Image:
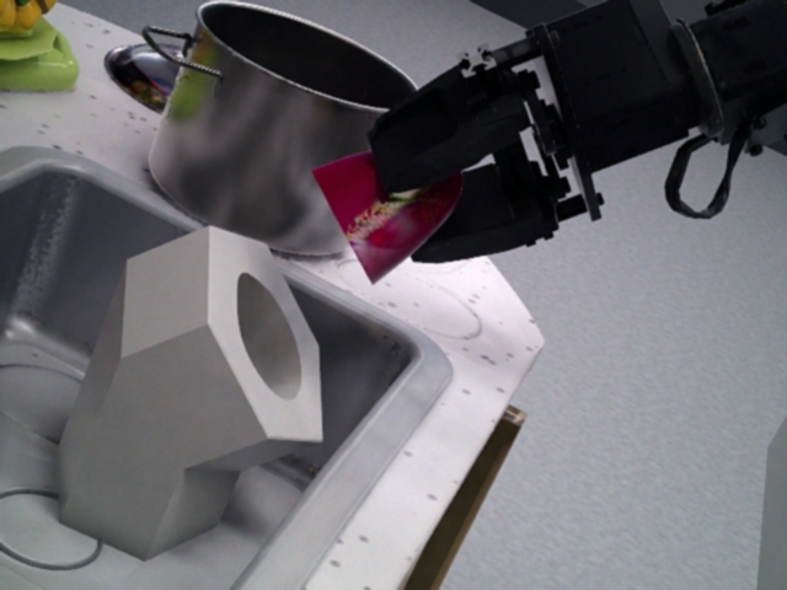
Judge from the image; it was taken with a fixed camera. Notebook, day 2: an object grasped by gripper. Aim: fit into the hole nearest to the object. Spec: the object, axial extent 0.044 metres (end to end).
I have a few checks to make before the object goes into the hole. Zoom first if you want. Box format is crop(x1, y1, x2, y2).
crop(60, 10, 550, 500)
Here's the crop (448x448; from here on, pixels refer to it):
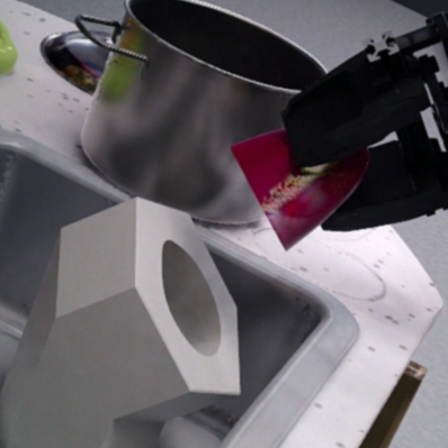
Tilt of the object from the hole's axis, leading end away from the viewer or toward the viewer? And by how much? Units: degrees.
toward, 18 degrees
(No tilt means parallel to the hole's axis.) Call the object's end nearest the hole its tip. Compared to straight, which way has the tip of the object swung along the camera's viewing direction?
Toward the camera
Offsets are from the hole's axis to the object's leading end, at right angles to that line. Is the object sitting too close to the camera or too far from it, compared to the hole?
Too far
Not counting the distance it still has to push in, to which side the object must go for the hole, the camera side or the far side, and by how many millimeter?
To the camera side, 9 mm.
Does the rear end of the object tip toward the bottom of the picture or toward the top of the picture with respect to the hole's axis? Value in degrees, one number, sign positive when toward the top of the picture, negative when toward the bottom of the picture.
7
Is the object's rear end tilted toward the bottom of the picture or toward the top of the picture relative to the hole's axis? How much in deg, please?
up, 7 degrees
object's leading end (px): [258, 199]
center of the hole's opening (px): [190, 297]
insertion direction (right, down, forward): [-0.89, 0.34, 0.31]
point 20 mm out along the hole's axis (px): [238, 279]
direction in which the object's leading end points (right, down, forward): [-0.88, 0.47, 0.00]
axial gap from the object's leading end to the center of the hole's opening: 35 mm
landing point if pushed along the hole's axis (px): [175, 232]
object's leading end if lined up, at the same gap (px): [275, 265]
